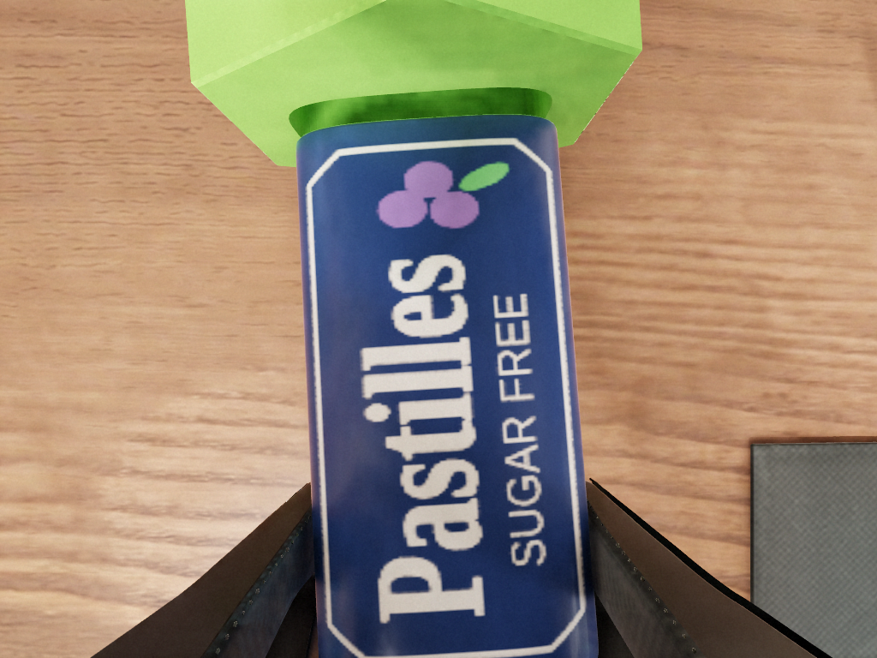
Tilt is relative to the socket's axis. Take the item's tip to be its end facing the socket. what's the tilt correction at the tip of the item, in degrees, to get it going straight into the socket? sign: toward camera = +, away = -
+4°
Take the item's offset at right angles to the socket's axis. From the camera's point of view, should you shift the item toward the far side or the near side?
The far side
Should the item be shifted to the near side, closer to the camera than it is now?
No
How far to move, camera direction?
2 mm away from the camera.
